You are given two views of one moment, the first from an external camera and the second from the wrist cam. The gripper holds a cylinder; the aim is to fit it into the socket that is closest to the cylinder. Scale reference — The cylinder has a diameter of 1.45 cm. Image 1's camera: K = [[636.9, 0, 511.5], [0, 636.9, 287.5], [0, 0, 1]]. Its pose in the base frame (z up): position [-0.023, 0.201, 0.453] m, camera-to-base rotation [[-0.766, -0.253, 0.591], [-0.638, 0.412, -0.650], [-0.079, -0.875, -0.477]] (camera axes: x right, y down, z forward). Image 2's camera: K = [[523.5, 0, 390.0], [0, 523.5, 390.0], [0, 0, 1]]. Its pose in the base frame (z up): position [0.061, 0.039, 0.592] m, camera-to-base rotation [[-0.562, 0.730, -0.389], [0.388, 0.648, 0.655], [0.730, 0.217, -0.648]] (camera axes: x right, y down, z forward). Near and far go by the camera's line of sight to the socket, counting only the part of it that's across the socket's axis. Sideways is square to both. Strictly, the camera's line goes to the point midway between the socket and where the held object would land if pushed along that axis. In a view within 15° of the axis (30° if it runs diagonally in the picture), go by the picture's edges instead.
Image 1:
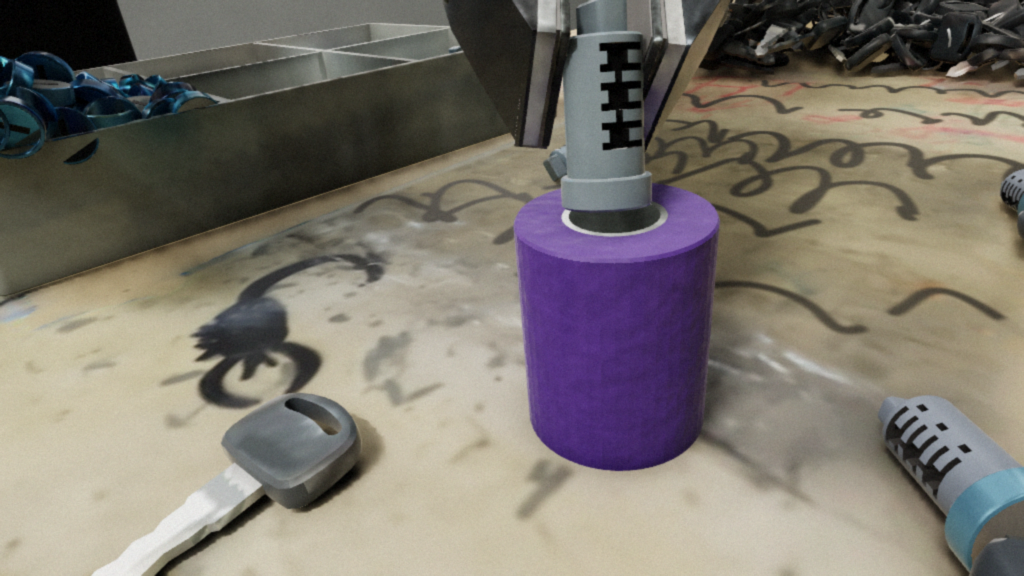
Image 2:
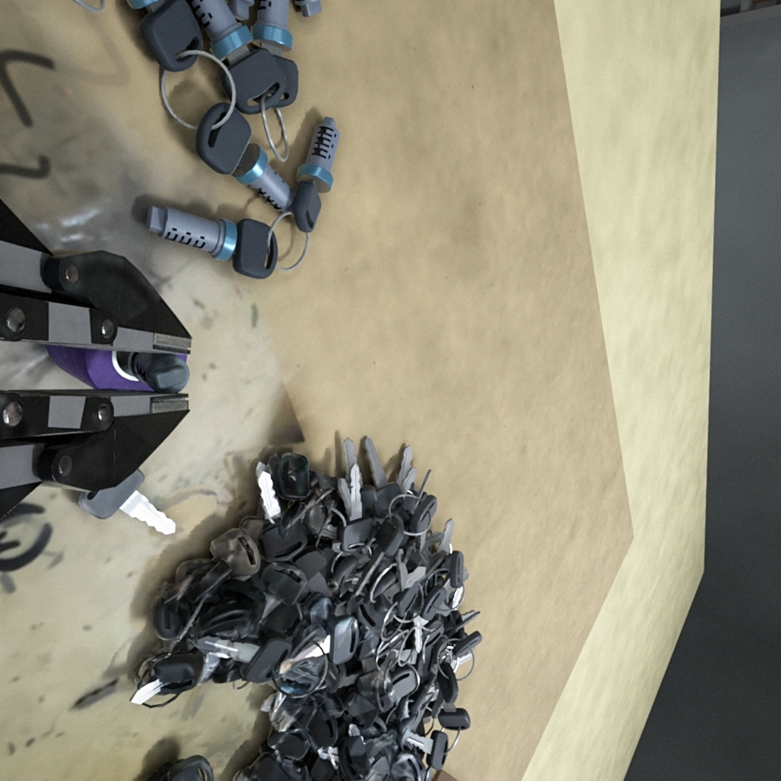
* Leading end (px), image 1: (606, 205)
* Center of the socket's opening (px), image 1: (614, 214)
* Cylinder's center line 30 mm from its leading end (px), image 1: (600, 8)
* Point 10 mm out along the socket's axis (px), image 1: (613, 157)
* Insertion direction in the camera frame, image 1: [0.08, 0.88, 0.48]
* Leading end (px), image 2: (151, 361)
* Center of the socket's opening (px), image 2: (139, 355)
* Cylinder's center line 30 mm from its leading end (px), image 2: (171, 377)
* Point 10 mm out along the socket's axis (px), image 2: (152, 360)
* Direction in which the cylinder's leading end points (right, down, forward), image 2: [-0.57, -0.20, 0.80]
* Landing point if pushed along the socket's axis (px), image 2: (147, 360)
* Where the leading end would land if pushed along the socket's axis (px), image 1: (606, 222)
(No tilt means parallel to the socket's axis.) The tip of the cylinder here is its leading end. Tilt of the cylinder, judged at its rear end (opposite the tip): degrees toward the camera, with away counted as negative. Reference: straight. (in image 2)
12°
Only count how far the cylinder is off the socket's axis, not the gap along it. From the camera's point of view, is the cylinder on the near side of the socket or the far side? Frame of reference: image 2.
The far side.
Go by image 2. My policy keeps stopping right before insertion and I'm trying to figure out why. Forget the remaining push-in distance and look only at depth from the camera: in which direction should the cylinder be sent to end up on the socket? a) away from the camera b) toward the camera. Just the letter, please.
b
